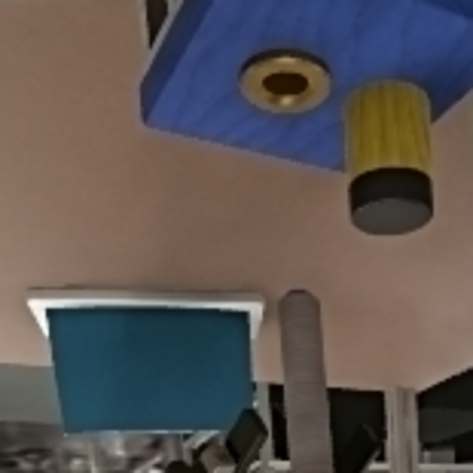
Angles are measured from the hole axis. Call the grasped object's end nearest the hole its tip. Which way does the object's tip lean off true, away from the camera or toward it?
Away

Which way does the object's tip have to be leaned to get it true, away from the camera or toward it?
Toward

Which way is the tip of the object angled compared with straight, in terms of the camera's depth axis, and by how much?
Away from the camera, 8°

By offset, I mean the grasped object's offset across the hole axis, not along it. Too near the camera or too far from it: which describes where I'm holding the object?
Too near the camera.
